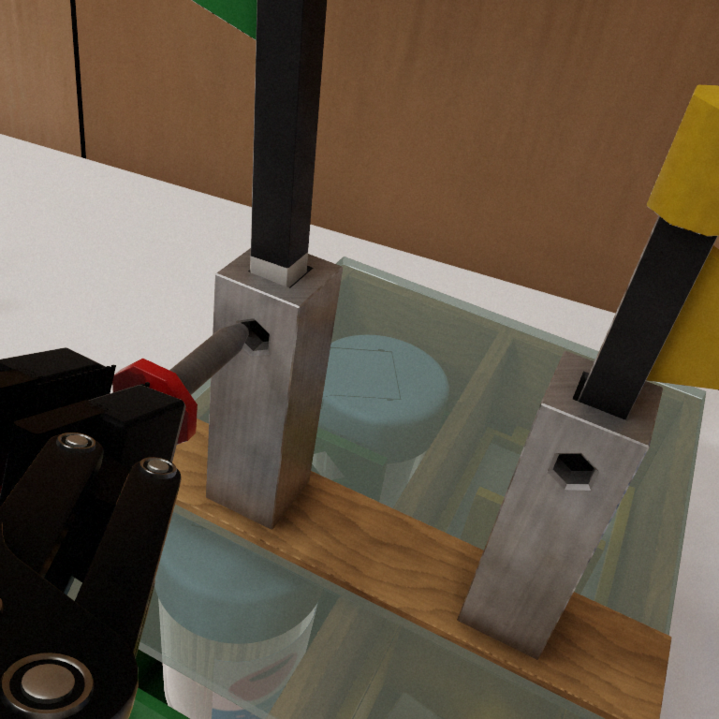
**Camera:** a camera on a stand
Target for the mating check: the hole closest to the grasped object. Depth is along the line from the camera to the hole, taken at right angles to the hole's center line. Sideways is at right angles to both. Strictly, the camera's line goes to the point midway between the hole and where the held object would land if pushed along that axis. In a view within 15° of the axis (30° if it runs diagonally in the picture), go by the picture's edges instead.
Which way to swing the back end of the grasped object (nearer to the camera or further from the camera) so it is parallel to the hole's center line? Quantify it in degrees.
0°
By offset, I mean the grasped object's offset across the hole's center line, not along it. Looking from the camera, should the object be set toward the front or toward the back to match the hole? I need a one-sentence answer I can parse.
It should be set toward the back.
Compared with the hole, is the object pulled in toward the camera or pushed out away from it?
Pulled in
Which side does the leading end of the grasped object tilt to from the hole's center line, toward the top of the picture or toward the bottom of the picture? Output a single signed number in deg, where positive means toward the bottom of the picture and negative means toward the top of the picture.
1
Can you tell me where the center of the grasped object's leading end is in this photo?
[242, 329]
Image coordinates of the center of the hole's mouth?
[252, 337]
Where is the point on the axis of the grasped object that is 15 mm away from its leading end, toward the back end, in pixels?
[199, 366]
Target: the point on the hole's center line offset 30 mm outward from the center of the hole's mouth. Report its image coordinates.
[165, 416]
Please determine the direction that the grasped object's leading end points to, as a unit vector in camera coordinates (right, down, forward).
[0.42, -0.49, 0.76]
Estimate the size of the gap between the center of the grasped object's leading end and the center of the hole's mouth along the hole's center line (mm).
4.5
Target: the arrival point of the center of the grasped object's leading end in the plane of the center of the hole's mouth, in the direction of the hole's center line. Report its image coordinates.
[254, 319]
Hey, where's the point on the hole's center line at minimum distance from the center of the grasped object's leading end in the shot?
[241, 347]
